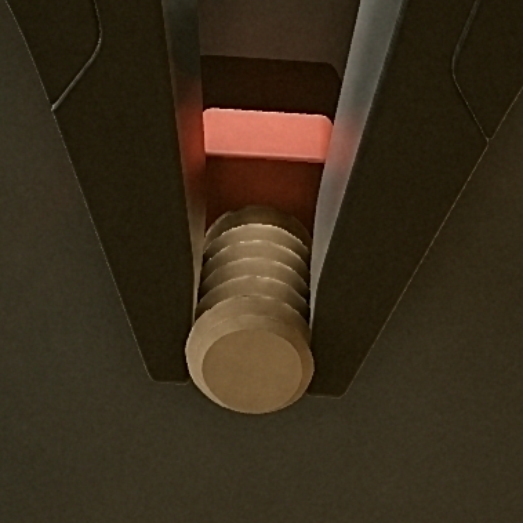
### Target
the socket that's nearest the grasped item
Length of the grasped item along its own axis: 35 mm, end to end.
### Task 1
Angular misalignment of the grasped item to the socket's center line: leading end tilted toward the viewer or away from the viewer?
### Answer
toward

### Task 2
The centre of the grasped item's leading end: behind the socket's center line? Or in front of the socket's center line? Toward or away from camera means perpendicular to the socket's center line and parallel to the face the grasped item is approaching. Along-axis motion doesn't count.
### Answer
behind

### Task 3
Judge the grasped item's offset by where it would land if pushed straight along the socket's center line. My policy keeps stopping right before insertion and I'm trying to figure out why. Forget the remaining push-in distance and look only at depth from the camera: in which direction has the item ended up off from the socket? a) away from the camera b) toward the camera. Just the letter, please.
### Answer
a

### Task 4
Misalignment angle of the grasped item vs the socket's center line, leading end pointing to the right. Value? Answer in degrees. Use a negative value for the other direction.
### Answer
-1.2

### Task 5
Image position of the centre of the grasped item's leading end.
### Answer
(260, 203)

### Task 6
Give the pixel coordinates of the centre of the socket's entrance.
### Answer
(257, 170)

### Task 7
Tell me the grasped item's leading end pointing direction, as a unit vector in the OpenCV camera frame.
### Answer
[0.08, -0.48, 0.87]

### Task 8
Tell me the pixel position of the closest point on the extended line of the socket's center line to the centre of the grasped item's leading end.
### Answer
(256, 182)

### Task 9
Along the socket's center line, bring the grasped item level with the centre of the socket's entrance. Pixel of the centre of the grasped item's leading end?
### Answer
(262, 190)
